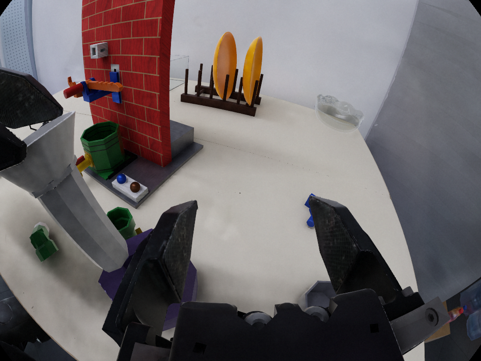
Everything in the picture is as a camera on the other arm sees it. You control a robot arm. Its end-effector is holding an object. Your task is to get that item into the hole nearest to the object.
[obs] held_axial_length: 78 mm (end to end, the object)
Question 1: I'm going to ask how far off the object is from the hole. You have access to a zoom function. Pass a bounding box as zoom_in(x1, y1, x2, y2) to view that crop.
zoom_in(0, 101, 260, 361)
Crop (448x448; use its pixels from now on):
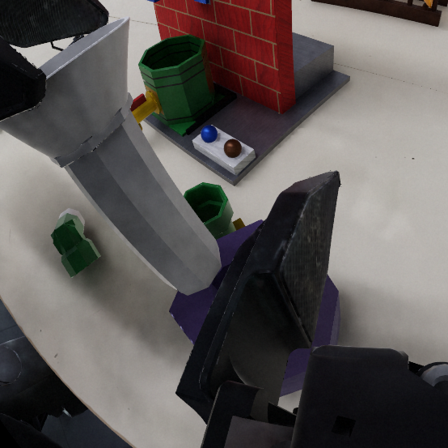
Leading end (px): (196, 267)
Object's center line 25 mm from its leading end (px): (154, 220)
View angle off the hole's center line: 48 deg
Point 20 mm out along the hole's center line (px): (209, 253)
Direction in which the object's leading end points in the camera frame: [0.10, 0.78, 0.61]
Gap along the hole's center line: 27.8 mm
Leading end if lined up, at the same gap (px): (198, 239)
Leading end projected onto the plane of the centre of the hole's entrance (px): (236, 309)

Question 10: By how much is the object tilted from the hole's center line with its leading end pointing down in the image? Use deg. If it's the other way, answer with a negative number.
-1

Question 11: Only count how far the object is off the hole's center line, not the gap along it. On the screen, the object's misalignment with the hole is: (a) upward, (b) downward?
(b) downward

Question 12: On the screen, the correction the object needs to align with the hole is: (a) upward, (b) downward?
(a) upward

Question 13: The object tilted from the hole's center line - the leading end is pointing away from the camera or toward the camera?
Away

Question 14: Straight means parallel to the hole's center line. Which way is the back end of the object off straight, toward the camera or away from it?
Toward the camera, by 5°.

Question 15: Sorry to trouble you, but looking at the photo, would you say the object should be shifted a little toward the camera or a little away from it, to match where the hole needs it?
away

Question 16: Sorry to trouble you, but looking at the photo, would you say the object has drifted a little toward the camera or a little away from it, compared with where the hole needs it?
toward
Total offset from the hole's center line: 13.8 mm
